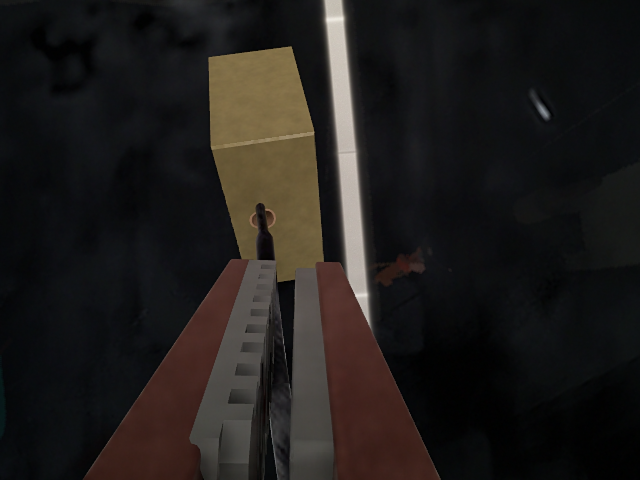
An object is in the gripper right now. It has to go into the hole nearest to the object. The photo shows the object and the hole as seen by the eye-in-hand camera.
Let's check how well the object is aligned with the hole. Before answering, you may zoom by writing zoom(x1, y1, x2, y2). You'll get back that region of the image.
zoom(220, 150, 330, 260)
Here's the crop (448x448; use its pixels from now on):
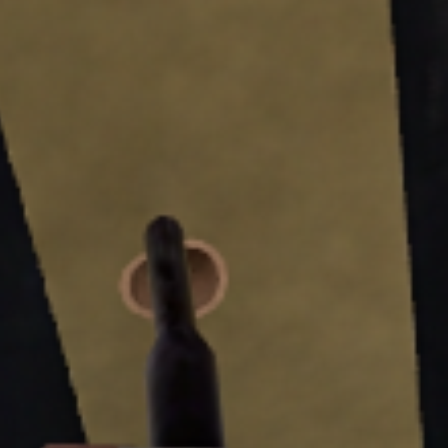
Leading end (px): (163, 233)
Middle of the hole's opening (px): (176, 281)
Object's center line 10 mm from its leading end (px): (181, 368)
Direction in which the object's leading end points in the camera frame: [-0.18, -0.71, 0.69]
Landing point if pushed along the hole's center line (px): (159, 201)

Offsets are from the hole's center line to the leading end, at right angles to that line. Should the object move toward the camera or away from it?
away

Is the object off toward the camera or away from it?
toward
